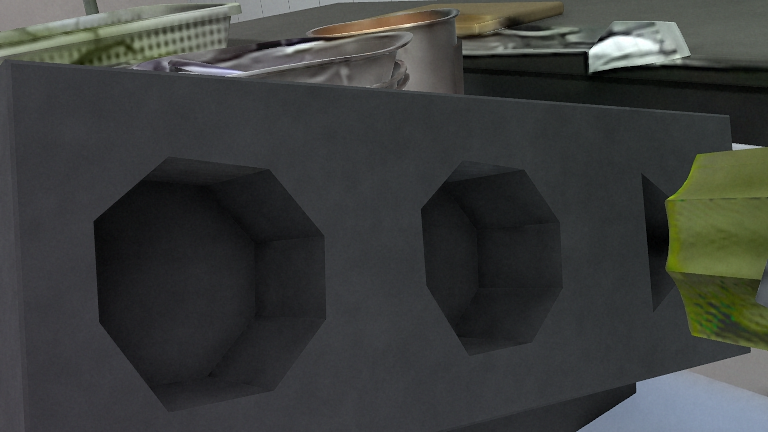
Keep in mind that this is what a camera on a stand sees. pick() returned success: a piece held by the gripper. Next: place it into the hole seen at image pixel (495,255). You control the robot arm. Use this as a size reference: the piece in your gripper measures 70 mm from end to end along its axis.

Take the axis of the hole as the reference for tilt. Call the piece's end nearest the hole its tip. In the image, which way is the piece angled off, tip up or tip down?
Tip up
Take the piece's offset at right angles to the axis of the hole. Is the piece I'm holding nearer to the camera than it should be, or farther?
It's farther than it should be.
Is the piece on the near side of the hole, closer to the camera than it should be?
No
